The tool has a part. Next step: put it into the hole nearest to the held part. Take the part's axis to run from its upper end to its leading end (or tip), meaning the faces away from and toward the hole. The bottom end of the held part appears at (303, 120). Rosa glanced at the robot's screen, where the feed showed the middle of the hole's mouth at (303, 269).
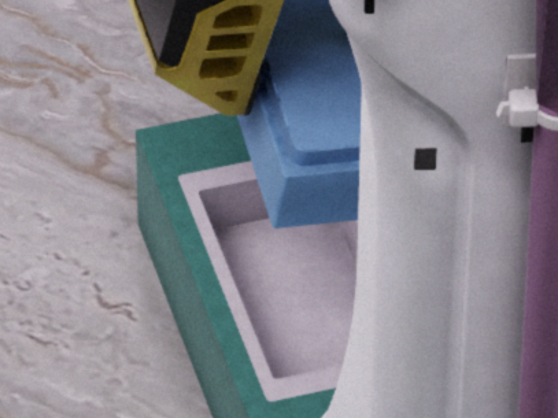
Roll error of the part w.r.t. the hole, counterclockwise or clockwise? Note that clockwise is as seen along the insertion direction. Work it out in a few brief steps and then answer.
Across its leading end, its midline runs from (240, 126) to (366, 114)
Matched to the hole, that would run from (240, 128) to (366, 112)
So it's rolled about 2° clockwise
Answer: Clockwise
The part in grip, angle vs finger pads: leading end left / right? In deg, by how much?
0°
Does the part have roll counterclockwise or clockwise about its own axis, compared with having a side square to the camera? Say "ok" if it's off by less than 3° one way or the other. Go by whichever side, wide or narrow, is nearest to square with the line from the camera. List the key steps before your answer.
Across its leading end, its midline runs from (240, 126) to (366, 114)
Square to the camera, that would run from (239, 105) to (368, 135)
So it's rolled about 24° counterclockwise
Answer: Counterclockwise
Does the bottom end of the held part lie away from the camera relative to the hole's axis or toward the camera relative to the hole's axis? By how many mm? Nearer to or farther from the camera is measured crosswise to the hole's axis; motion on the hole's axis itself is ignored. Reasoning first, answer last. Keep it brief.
Leading end at (303, 120), hole at (303, 269)
Gap along the axis ≈ 38.5 mm
Pushed straight in, it lands at (302, 234)
Its miss has a component of 34.4 px away from the camera
Scale that way ≈ 2.9 px/mm
Offset = 34.4 / 2.9 = 11.9 mm
Answer: Away, 11.9 mm
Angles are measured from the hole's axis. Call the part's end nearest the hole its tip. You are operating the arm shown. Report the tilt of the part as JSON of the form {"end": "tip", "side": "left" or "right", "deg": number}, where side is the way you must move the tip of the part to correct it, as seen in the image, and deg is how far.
{"end": "tip", "side": "right", "deg": 8}
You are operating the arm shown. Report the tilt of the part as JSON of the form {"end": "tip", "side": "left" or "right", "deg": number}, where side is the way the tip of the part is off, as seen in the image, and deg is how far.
{"end": "tip", "side": "left", "deg": 8}
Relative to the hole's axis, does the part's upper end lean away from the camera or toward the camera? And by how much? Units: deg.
Toward, 5°
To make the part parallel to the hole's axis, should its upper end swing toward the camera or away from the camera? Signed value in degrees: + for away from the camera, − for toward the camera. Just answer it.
+5
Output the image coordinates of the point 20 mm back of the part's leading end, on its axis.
(316, 65)
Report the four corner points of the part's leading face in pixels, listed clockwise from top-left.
(208, 28), (333, 16), (401, 215), (272, 229)
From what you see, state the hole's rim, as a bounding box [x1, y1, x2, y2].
[197, 163, 413, 379]
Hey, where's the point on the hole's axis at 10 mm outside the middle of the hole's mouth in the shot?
(303, 240)
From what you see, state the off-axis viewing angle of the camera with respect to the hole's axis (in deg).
45°
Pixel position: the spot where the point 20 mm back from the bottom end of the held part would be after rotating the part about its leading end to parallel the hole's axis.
(304, 58)
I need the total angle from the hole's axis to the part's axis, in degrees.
10°
